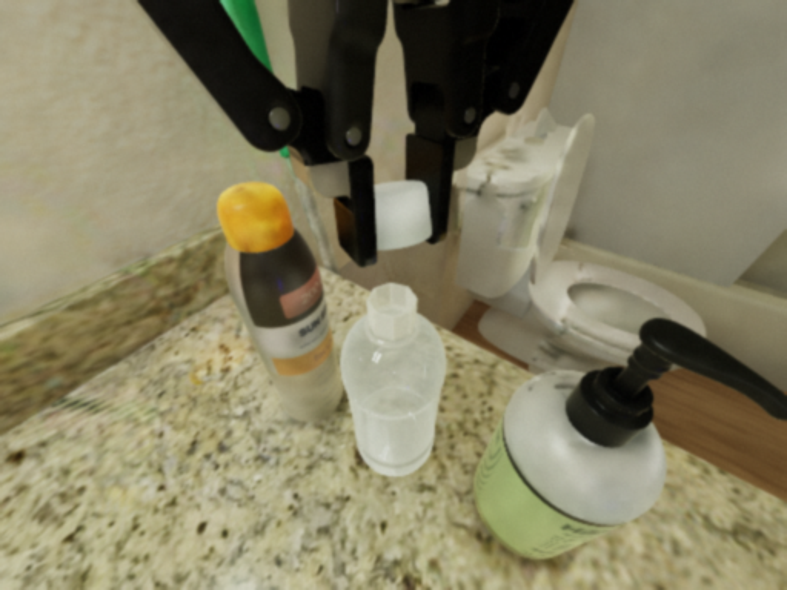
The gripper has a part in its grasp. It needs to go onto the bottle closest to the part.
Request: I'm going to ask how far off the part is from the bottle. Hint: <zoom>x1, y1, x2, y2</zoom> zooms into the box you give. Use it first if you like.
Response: <zoom>250, 160, 490, 400</zoom>
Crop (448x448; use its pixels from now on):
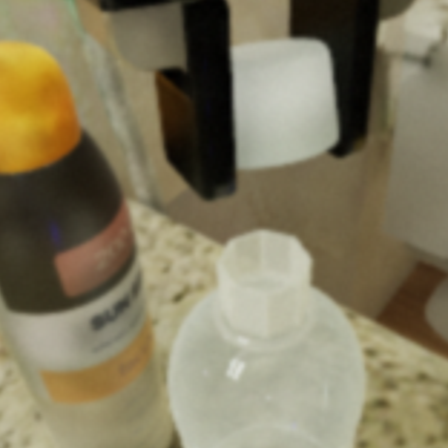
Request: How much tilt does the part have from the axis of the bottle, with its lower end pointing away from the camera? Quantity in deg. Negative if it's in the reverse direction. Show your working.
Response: If it were straight, the part would be seen about 57° from end-on
It's seen about 74° from end-on
Its top leans 74 - 57 = 17° further from the camera, so its lower end points nearer to the camera
=> -17
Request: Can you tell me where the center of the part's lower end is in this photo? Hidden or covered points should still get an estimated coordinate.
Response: (270, 145)
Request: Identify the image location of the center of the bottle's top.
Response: (263, 260)
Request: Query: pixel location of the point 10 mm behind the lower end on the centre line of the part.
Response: (263, 97)
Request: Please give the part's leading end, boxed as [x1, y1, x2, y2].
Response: [202, 125, 339, 169]
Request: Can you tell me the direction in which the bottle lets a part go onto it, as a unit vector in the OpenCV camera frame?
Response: [0.01, 0.72, 0.69]
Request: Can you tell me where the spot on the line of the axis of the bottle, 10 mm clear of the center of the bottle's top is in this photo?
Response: (262, 230)
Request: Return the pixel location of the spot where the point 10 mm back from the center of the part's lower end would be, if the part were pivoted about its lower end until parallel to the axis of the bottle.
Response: (269, 102)
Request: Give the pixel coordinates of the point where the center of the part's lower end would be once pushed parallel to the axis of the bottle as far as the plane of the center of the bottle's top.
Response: (271, 260)
